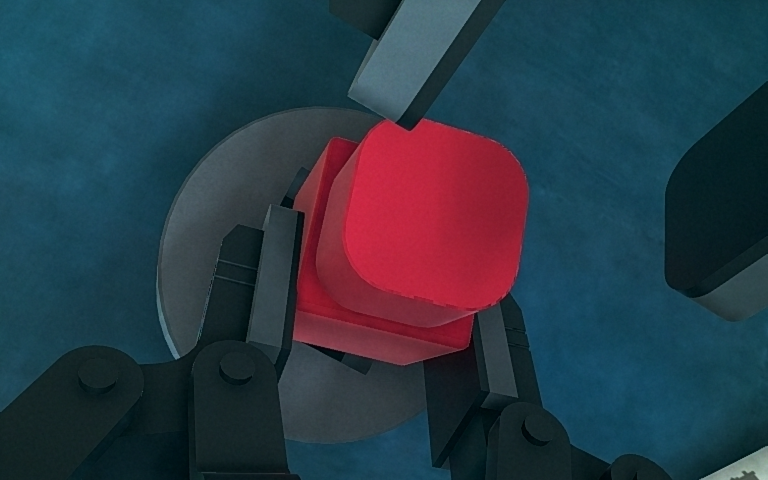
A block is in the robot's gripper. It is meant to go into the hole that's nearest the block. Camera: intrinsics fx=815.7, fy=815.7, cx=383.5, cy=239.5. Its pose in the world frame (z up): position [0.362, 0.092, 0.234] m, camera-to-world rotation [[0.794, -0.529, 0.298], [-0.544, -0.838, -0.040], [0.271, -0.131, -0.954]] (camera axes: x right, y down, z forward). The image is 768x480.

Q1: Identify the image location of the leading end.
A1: [350, 279]
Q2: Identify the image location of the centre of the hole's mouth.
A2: [333, 270]
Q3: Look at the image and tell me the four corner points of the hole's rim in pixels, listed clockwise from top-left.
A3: [300, 166], [432, 240], [366, 375], [226, 303]
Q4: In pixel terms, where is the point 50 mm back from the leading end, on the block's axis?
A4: [423, 223]
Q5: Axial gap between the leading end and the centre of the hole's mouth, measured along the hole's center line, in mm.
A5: Can't tell exactly when looking along the axis: probably 0 to 12 mm. A look from the side would settle it.
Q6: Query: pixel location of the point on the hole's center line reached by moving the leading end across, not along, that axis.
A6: [339, 267]
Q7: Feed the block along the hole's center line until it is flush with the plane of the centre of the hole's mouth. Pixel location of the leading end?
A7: [344, 281]
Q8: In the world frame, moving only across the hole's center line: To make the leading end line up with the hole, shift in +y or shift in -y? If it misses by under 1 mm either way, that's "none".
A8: +y
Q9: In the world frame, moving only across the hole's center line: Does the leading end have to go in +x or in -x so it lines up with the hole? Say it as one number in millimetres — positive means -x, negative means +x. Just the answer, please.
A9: 0.7
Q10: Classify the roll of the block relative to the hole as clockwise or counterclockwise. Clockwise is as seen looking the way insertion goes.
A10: Counterclockwise
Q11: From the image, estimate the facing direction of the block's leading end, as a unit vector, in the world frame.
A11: [-0.05, -0.08, -1.00]
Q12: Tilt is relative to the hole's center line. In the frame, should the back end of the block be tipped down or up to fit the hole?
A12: down
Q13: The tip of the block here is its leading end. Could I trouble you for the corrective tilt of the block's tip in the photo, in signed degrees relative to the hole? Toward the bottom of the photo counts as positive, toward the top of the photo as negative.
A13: -5°
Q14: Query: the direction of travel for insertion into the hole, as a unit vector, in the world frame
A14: [0.00, 0.00, -1.00]
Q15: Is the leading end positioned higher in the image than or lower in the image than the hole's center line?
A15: Lower
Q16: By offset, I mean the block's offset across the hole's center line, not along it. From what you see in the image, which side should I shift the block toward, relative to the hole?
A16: The left
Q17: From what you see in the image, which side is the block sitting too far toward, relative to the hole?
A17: The right
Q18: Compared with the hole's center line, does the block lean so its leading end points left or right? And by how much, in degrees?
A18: 0°
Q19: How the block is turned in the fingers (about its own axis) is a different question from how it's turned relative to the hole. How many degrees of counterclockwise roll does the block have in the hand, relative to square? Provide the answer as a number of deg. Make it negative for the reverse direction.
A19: -1
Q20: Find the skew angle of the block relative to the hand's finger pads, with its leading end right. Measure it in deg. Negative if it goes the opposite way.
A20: 0
